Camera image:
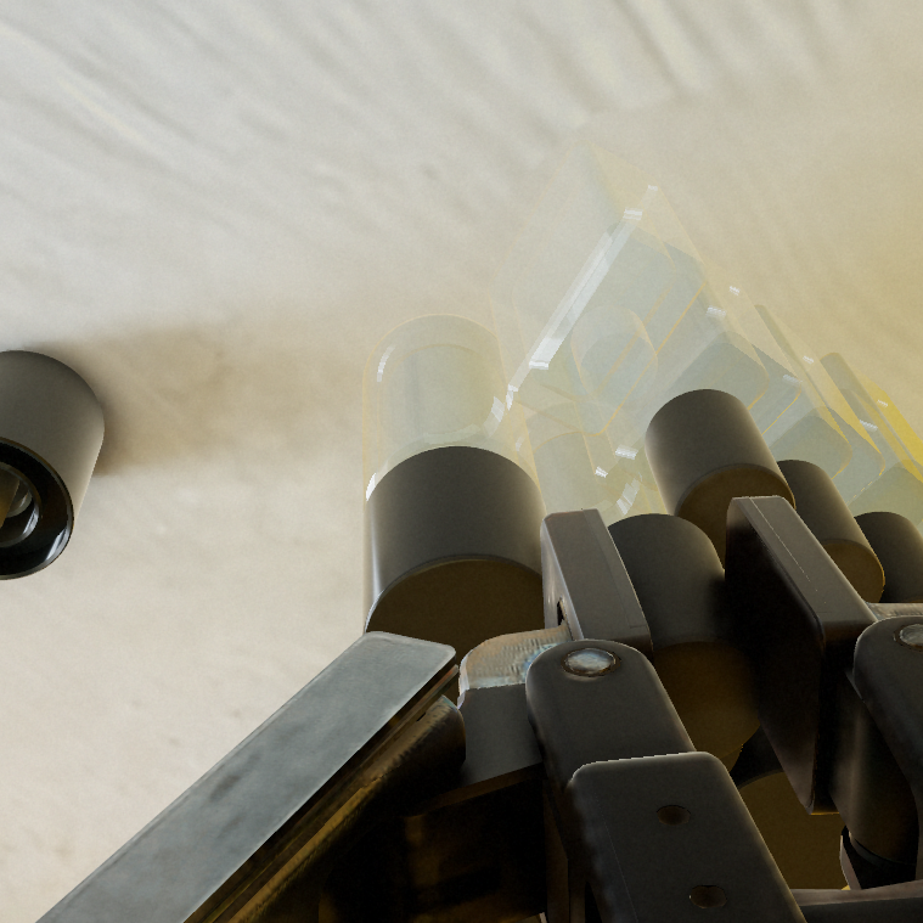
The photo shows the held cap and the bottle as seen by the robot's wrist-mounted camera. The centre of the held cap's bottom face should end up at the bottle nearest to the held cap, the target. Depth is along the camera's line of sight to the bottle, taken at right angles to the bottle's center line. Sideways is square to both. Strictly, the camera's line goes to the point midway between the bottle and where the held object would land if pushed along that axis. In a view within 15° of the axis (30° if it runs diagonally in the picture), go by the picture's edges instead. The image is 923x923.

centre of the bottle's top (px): (619, 369)
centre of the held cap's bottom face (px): (645, 575)
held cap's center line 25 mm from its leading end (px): (684, 693)
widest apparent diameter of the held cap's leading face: 147 px
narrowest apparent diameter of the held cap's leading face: 118 px
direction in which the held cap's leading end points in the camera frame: [-0.04, -0.54, 0.84]
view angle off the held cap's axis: 35.4°
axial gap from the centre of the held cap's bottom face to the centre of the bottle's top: 49.1 mm
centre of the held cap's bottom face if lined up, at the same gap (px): (678, 530)
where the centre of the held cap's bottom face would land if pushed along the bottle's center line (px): (593, 408)

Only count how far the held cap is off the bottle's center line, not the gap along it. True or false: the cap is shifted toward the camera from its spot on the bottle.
False

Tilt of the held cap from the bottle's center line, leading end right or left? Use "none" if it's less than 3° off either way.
none
